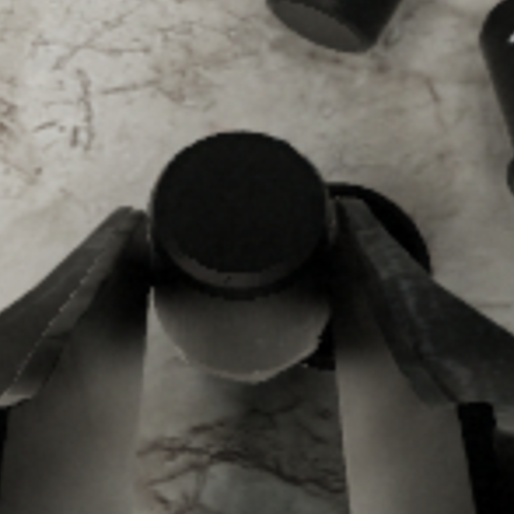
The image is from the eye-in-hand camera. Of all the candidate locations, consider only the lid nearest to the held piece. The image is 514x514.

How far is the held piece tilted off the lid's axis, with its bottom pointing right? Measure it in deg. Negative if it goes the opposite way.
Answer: 0
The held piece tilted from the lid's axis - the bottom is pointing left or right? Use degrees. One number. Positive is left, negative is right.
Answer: 0
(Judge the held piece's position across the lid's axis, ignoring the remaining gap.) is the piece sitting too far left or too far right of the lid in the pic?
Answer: too far left
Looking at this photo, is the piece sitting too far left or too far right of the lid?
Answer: It's sitting too far left.
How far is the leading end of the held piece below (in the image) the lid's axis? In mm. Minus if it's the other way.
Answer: 6.9
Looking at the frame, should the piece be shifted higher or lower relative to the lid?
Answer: Higher
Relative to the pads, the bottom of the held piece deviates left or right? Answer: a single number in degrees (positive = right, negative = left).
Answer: -1
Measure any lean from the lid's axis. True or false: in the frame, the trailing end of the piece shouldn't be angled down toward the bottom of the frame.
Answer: False
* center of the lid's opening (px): (336, 273)
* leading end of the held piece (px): (244, 299)
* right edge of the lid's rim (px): (422, 273)
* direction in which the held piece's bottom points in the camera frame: [-0.02, 0.44, 0.90]
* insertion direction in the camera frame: [-0.03, 0.35, 0.94]
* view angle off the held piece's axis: 18°
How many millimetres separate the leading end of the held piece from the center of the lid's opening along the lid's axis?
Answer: Unclear when looking along the axis: roughly 0 to 13 mm. A side view would help.
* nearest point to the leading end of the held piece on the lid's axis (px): (340, 262)
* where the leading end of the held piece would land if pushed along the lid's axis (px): (244, 308)
